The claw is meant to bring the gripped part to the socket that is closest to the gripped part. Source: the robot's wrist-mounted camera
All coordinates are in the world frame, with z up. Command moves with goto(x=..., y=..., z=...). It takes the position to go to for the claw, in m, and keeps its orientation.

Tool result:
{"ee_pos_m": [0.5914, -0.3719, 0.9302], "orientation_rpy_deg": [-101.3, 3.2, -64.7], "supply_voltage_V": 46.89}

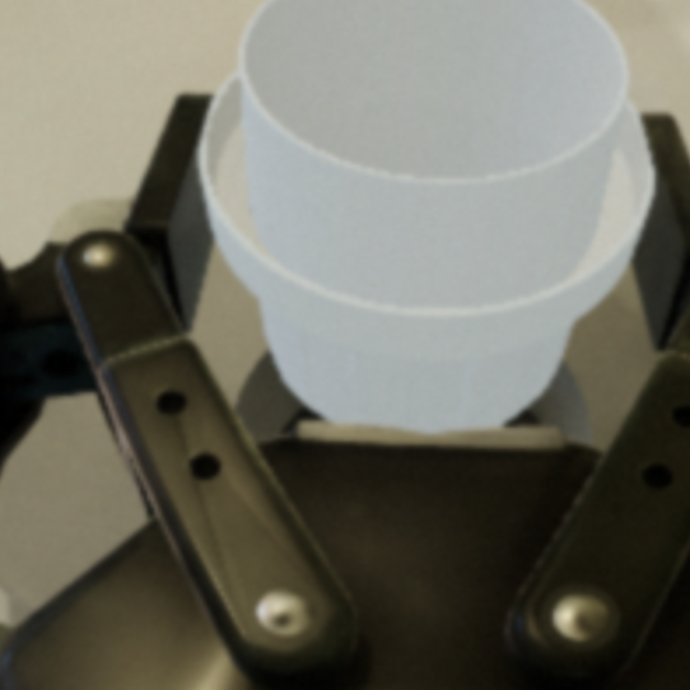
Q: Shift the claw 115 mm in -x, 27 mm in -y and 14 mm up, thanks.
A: goto(x=0.4764, y=-0.3989, z=0.9442)
